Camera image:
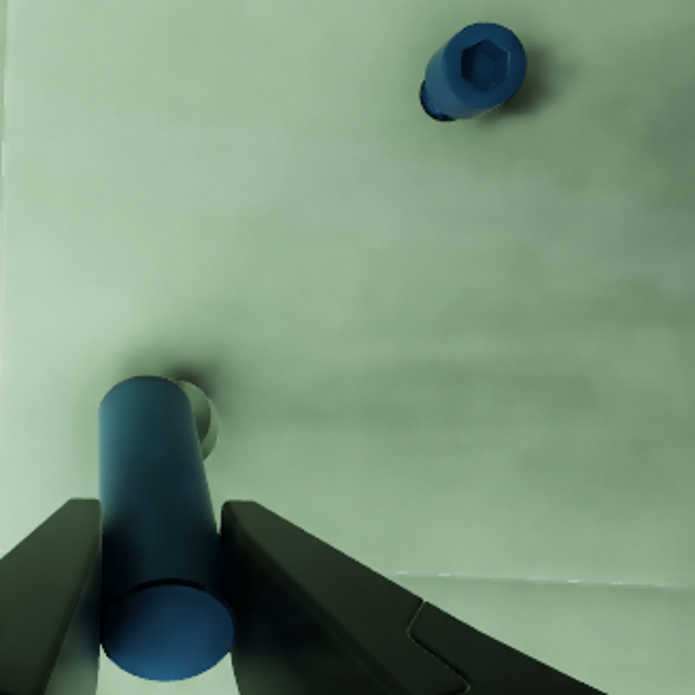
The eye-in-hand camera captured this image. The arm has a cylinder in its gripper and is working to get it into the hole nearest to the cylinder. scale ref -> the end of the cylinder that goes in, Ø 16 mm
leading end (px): [145, 415]
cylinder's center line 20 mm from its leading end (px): [152, 484]
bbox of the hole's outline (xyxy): [122, 378, 218, 473]
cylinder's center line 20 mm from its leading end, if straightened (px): [146, 435]
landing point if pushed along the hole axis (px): [144, 411]

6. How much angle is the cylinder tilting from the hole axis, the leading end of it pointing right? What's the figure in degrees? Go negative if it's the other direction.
-2.4

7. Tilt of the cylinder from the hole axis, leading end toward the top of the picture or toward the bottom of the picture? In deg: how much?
22.4° up

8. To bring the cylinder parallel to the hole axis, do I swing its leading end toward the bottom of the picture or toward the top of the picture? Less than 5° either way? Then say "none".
down

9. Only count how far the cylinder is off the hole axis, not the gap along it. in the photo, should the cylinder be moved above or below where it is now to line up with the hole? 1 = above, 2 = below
2

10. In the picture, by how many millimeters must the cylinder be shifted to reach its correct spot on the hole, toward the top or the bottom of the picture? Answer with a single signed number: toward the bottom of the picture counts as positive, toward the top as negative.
+2.6 mm
